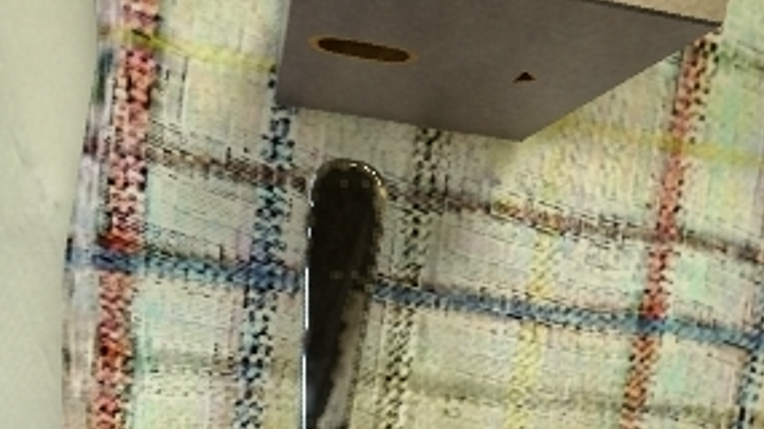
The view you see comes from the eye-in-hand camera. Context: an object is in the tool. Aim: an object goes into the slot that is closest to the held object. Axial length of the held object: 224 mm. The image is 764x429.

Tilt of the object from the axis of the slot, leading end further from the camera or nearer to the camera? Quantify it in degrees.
1 degree further

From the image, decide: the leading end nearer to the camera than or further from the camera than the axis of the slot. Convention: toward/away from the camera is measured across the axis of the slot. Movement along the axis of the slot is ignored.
Further
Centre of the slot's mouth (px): [363, 50]
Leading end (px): [351, 159]
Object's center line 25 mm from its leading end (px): [340, 269]
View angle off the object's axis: 73 degrees
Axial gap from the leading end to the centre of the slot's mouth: 22 mm
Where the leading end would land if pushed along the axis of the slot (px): [361, 56]
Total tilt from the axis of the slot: 1 degree
